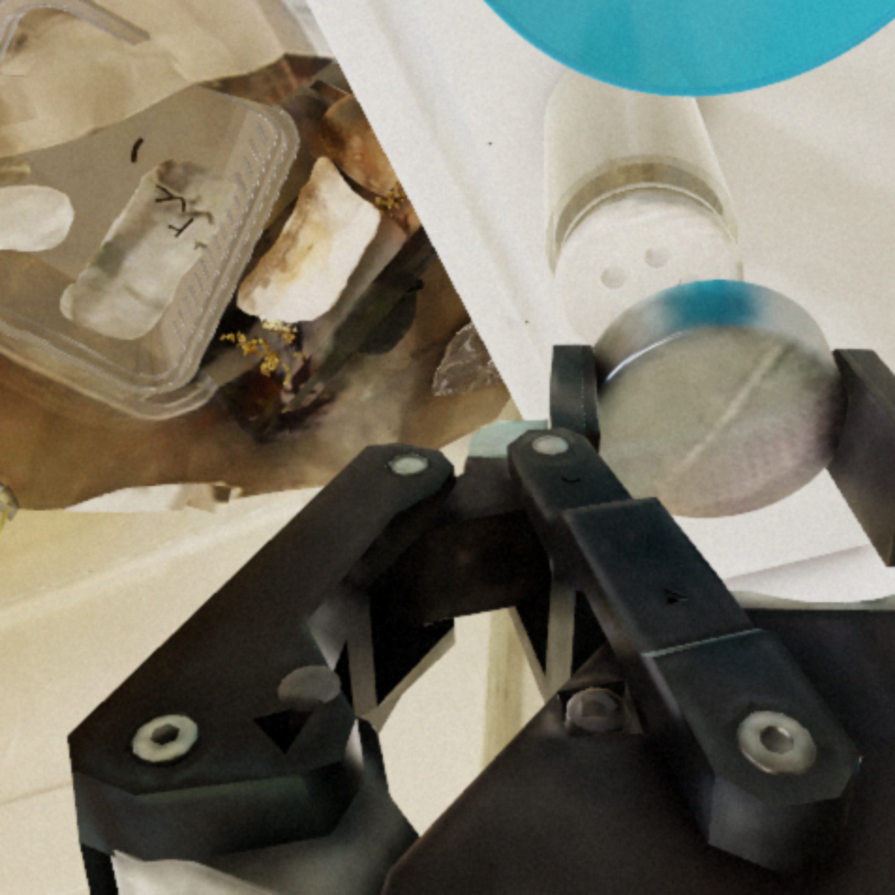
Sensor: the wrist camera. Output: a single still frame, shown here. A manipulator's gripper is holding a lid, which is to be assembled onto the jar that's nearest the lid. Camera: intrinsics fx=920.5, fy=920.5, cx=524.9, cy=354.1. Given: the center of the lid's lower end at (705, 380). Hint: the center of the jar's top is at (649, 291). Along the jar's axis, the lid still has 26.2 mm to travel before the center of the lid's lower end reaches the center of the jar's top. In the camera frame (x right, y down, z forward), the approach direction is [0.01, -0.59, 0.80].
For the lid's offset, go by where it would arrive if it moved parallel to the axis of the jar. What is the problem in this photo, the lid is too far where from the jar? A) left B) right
B

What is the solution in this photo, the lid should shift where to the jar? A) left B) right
A

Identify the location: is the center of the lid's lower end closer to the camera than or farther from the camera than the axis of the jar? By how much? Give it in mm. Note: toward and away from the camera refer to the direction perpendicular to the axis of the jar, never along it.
Farther, 4.3 mm

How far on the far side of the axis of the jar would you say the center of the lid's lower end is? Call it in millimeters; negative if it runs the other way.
+4.3

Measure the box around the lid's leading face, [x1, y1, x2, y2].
[583, 277, 829, 467]

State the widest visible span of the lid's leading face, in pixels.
248 px

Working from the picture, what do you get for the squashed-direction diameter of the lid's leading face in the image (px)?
187 px

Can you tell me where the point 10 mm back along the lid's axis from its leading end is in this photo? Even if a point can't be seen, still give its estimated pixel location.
(712, 416)

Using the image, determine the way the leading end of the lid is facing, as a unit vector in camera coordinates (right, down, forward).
[0.02, -0.61, 0.79]

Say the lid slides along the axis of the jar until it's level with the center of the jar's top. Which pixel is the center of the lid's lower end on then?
(686, 301)
